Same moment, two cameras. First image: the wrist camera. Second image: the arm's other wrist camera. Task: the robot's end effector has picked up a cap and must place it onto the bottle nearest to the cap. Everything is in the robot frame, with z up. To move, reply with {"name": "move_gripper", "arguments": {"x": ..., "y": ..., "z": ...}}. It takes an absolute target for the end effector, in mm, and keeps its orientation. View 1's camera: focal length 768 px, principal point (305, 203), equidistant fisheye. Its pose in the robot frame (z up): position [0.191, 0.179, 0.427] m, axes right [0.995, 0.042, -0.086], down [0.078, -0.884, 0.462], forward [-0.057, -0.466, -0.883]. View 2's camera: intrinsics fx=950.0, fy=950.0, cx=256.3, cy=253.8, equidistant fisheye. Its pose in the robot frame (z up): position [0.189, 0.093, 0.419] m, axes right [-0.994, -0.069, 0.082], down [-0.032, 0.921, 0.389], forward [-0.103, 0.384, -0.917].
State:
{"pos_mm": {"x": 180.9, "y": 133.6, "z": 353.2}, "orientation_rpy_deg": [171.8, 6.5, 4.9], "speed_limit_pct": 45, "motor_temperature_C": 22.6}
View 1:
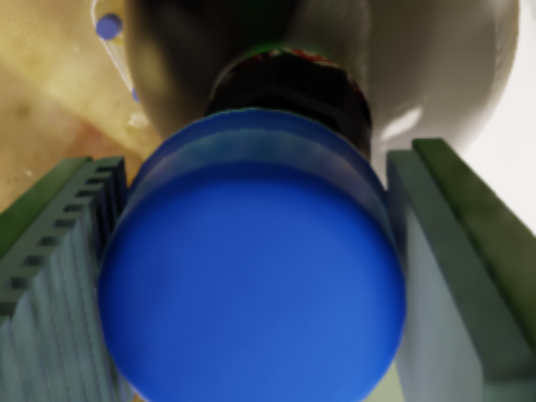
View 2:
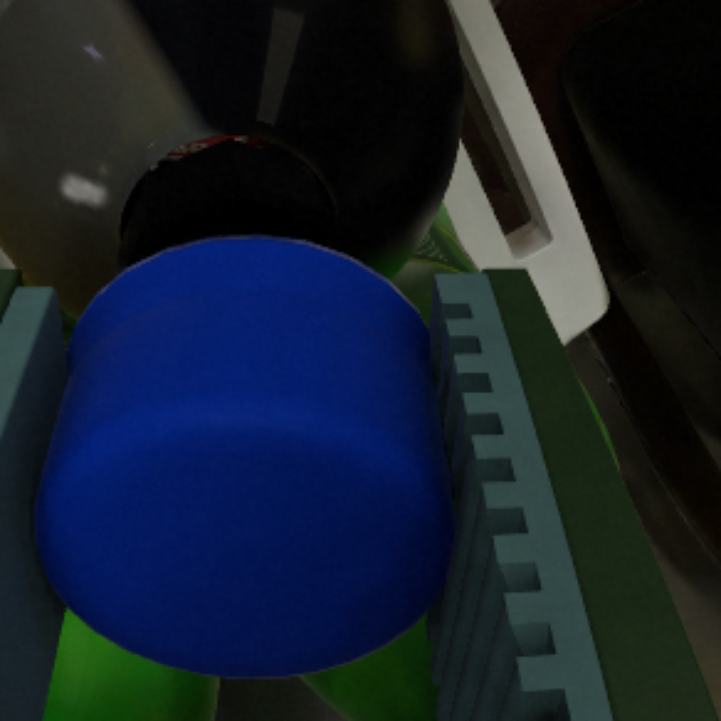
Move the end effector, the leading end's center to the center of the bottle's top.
{"name": "move_gripper", "arguments": {"x": 180.8, "y": 133.6, "z": 334.1}}
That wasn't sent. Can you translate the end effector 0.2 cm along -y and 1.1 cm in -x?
{"name": "move_gripper", "arguments": {"x": 169.9, "y": 131.6, "z": 353.2}}
